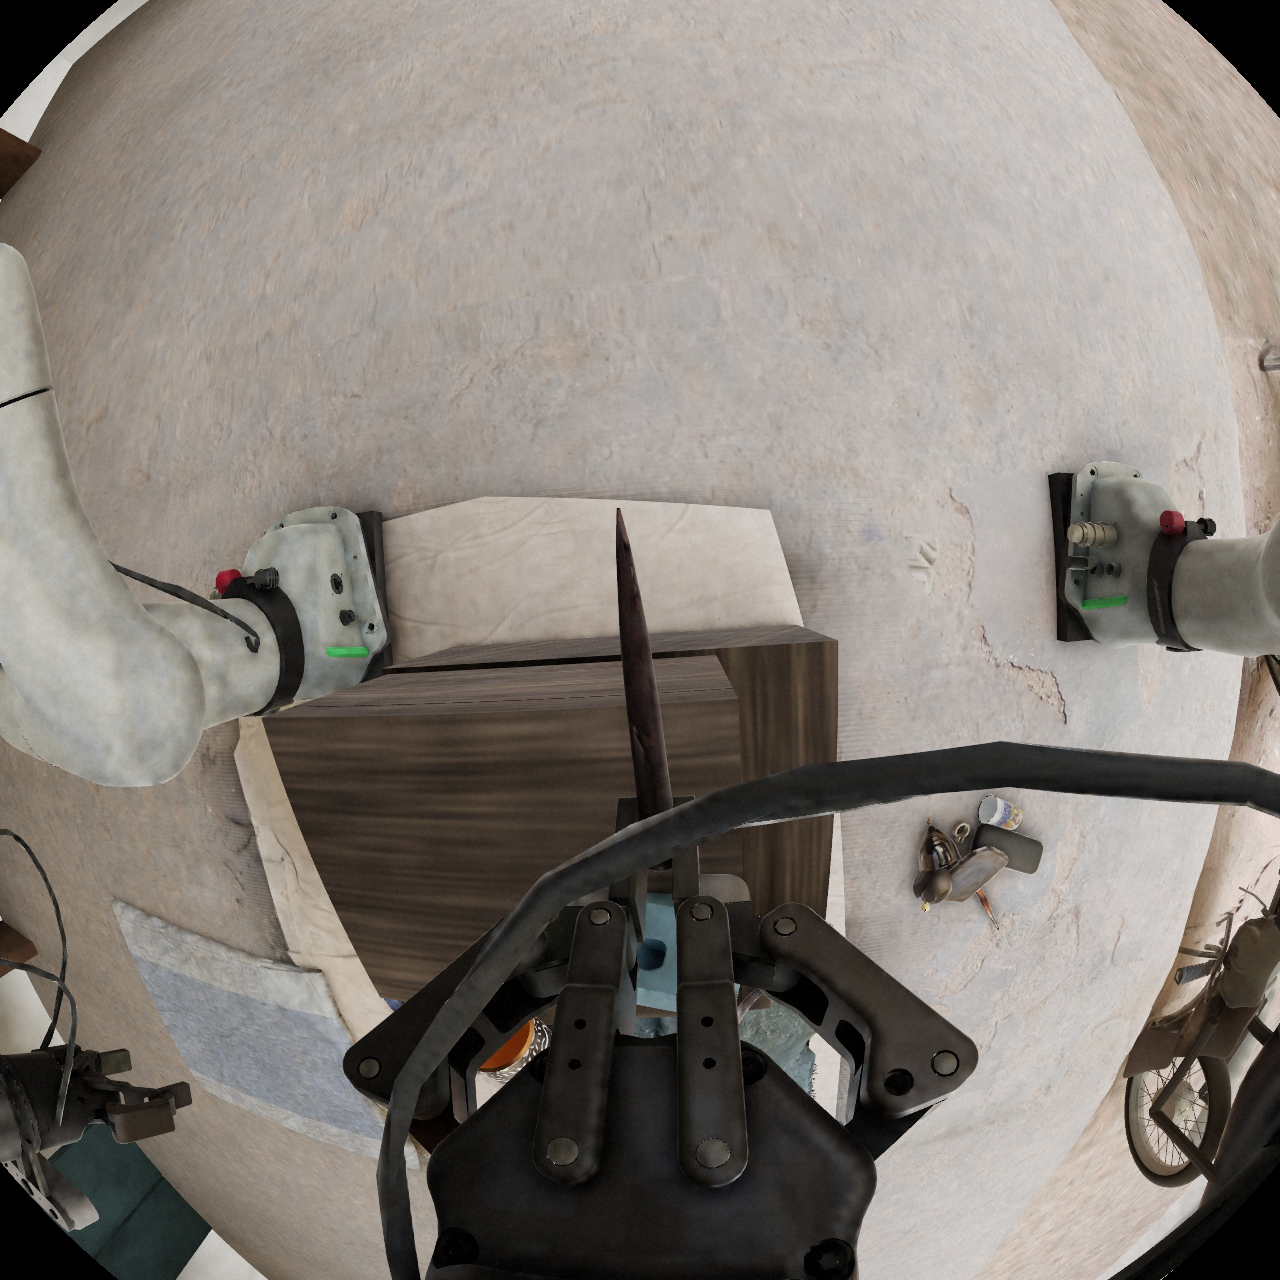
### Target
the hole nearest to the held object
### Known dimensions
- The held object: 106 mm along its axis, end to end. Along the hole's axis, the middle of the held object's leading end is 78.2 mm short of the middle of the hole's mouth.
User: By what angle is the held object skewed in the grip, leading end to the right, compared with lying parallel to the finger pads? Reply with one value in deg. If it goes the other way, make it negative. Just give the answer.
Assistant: -1
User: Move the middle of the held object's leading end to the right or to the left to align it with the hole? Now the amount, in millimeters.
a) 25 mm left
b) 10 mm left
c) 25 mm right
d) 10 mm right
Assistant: b
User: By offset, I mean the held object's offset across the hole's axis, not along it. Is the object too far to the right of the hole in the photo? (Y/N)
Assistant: Y
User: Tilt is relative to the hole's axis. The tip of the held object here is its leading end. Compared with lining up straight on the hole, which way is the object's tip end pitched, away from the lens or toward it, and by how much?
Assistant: Toward the lens, 9°
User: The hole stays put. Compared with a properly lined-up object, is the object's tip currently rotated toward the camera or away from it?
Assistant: The tip is rotated 9° toward the camera.
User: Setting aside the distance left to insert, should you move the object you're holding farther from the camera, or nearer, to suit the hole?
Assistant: Farther
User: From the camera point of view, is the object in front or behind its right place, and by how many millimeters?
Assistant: In front, 2 mm
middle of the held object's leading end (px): (662, 858)
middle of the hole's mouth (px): (649, 953)
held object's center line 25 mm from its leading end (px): (655, 799)
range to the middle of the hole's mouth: 24.9 cm
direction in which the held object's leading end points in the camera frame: [0.11, 0.89, 0.44]
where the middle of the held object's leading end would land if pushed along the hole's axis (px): (673, 954)
